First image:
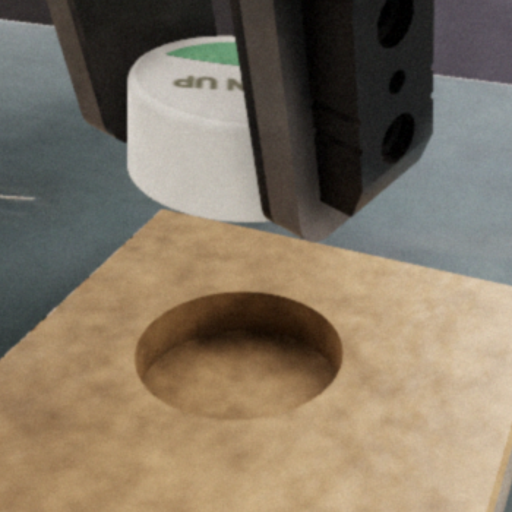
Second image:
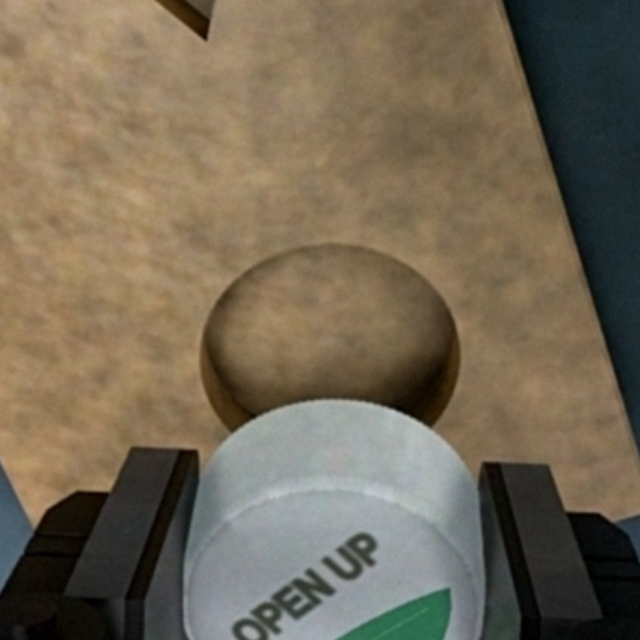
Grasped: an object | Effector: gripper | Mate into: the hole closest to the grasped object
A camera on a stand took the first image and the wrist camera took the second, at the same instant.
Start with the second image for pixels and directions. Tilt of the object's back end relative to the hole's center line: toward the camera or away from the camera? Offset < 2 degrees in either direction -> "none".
none

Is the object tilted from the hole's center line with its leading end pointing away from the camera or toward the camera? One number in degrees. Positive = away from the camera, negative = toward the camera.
-1

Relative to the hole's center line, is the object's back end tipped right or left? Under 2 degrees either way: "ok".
left
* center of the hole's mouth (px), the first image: (240,350)
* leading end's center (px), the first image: (238,165)
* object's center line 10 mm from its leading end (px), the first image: (241,102)
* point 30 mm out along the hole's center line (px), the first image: (237,185)
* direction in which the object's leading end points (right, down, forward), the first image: [-0.12, 0.83, 0.54]
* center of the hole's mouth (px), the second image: (330,361)
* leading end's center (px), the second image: (337,522)
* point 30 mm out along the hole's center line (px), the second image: (334,501)
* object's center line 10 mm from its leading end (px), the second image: (333,584)
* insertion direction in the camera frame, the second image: [-0.03, -0.39, 0.92]
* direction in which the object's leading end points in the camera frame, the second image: [0.04, -0.40, 0.92]
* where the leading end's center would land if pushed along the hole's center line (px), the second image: (332,364)
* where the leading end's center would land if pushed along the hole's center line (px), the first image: (241,347)
